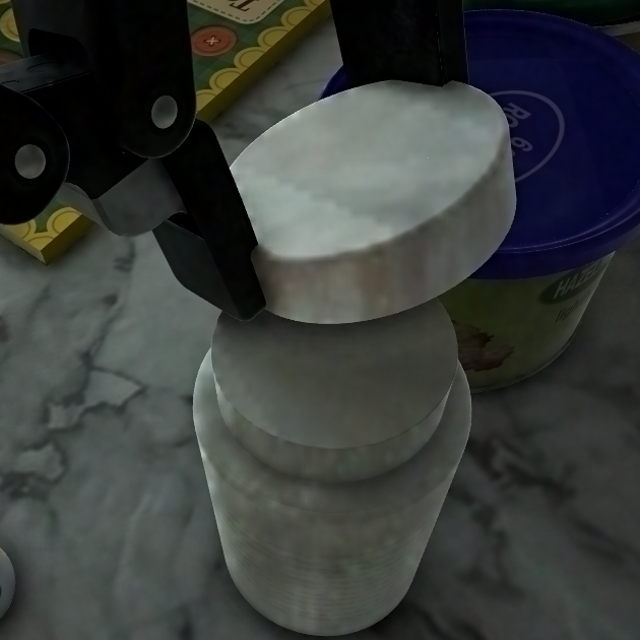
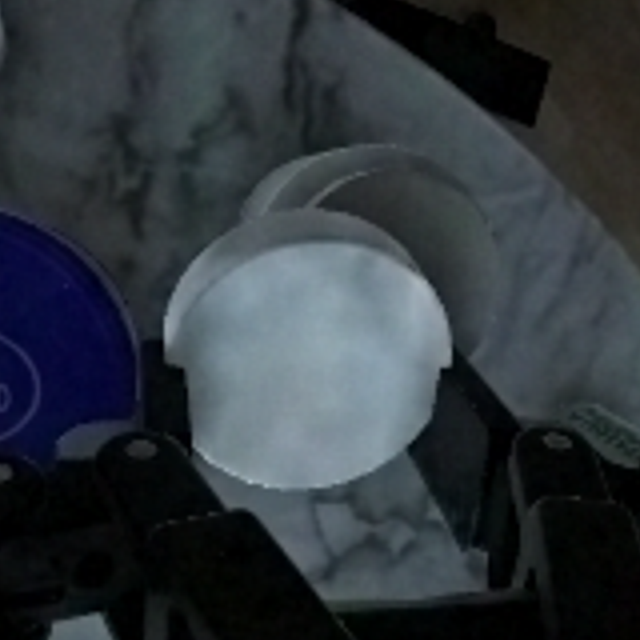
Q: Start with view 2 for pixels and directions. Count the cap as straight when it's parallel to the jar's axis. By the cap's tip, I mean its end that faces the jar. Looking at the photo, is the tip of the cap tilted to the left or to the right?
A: To the left.

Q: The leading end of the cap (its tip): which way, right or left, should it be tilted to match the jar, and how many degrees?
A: Right, 4°

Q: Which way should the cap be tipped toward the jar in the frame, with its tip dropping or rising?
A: dropping

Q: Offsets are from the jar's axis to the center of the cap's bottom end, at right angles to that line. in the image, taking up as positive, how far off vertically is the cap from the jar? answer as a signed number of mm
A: -8.8 mm

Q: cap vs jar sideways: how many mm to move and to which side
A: 18.5 mm, right
